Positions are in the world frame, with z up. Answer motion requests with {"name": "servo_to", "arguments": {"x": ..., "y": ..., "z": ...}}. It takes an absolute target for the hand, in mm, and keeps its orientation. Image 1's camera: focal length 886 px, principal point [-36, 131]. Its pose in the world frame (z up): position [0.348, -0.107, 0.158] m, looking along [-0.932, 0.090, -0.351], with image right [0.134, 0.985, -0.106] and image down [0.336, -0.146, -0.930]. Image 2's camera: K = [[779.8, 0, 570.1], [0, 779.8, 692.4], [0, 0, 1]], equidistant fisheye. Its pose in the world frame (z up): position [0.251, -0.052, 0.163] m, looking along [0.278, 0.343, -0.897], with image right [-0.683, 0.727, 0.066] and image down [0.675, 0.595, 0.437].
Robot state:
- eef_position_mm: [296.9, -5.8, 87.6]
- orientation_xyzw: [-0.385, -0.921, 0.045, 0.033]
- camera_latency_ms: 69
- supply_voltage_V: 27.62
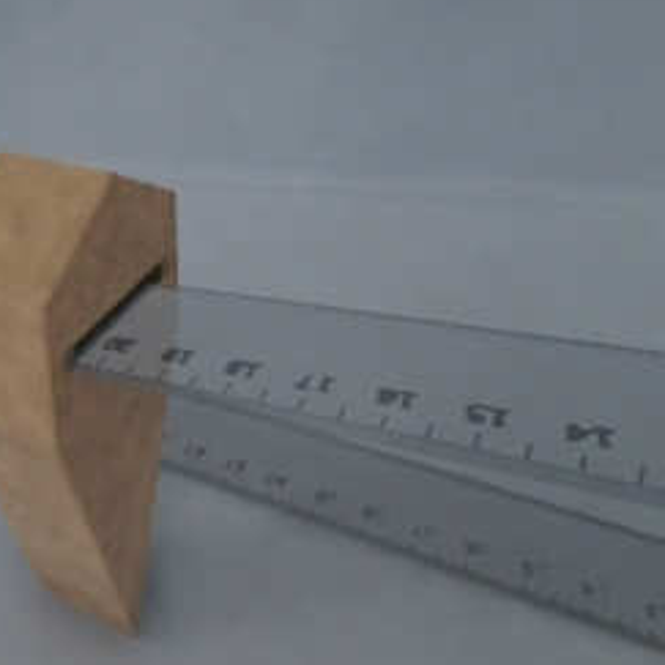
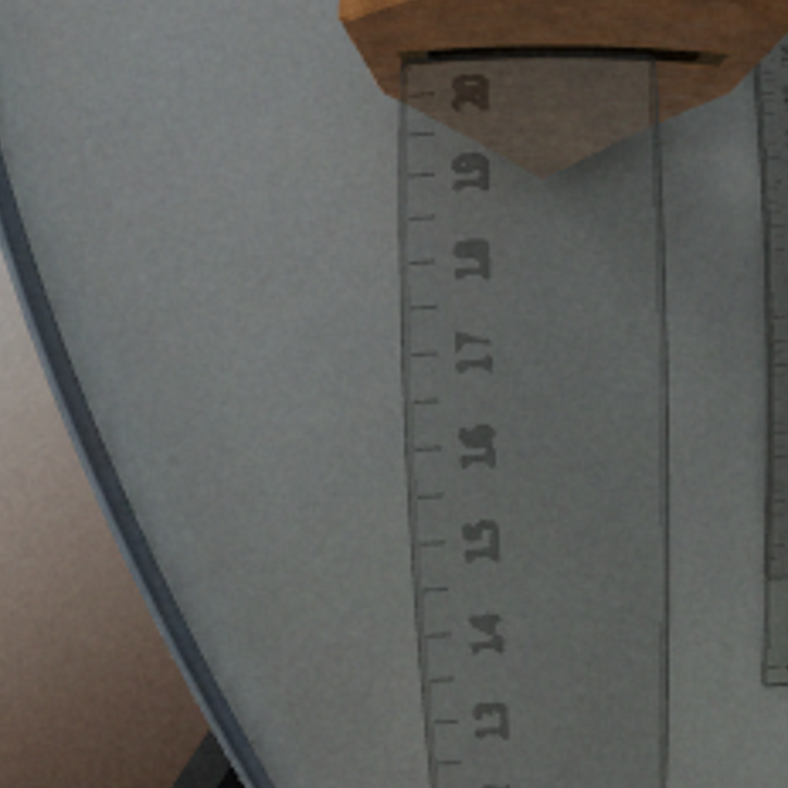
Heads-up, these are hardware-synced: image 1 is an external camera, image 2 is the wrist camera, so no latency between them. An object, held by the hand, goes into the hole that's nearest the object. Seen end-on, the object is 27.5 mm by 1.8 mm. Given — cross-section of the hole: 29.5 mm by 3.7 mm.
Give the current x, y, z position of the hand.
[296.9, -5.8, 87.6]
